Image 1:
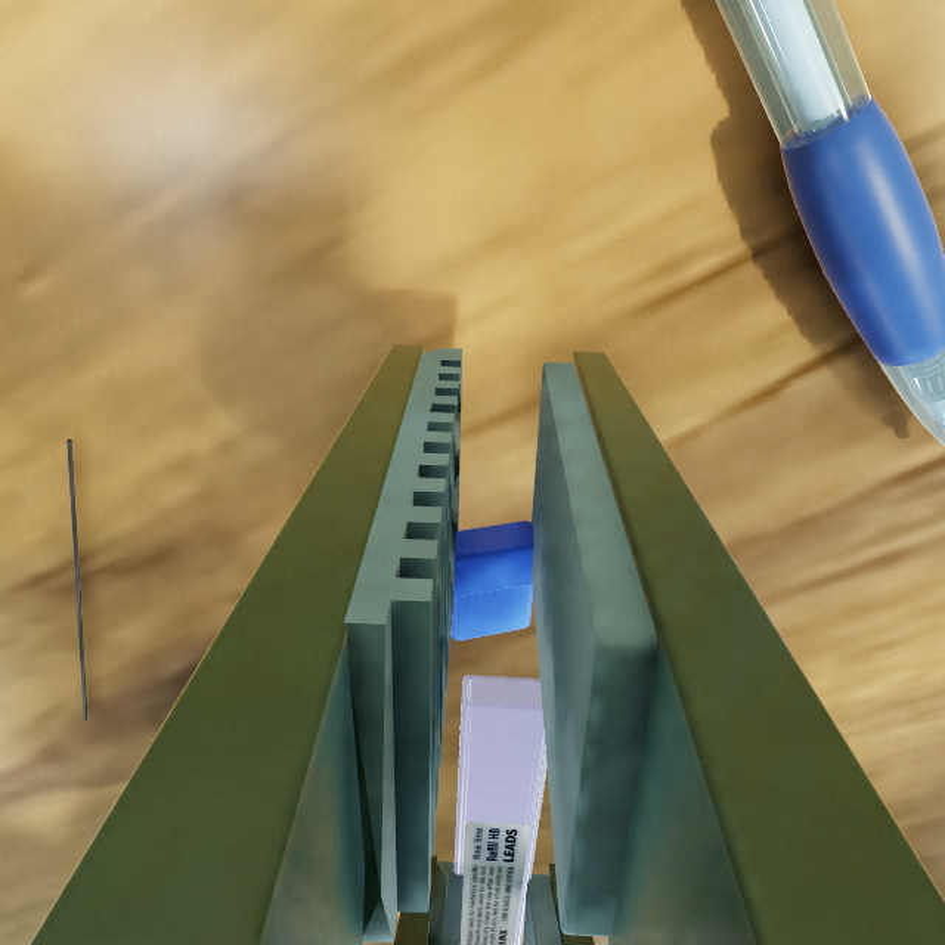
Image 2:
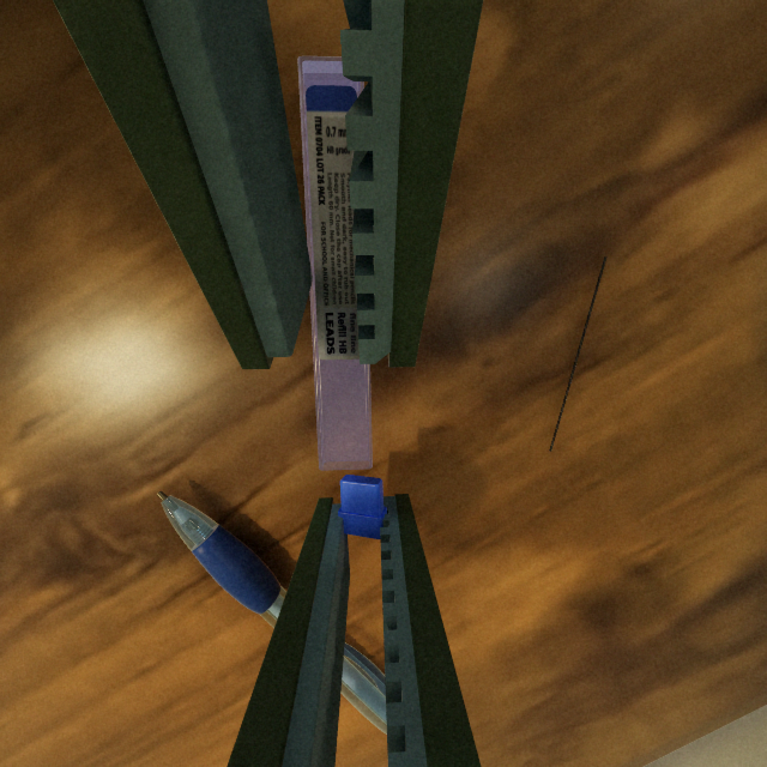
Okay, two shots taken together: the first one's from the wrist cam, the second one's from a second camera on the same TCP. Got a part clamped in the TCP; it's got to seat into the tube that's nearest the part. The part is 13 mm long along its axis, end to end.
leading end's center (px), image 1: (488, 625)
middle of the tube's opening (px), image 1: (508, 692)
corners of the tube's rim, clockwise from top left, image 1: (467, 677), (549, 682), (550, 707), (466, 703)
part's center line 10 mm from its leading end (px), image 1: (491, 557)
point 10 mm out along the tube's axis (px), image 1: (514, 628)
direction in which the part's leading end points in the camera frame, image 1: [-0.03, 0.84, 0.54]
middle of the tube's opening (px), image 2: (346, 464)
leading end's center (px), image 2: (361, 479)
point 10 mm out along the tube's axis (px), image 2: (348, 509)
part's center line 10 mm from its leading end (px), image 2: (363, 519)
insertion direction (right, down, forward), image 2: [-0.02, -0.99, -0.16]
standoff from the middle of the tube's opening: 5.7 mm
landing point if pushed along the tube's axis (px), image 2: (360, 455)
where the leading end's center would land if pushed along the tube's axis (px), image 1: (486, 660)

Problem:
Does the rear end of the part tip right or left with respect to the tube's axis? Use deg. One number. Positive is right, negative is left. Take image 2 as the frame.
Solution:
1

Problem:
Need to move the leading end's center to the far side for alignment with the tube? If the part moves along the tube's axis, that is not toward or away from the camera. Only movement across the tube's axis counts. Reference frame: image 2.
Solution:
no

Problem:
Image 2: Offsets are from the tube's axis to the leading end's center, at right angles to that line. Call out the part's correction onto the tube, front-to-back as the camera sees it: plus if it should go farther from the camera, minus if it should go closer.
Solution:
-4.5 mm

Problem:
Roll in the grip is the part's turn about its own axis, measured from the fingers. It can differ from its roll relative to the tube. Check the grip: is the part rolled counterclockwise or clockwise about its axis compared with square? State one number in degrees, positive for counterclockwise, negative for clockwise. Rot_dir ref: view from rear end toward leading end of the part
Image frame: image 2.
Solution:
18

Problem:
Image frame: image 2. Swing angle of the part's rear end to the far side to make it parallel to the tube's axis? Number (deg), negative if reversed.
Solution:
0

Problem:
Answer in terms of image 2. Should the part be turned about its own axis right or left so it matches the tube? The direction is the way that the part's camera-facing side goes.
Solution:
right

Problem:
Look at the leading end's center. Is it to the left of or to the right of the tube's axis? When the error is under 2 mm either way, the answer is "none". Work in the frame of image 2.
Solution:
right

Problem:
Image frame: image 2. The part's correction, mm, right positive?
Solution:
-3.0 mm
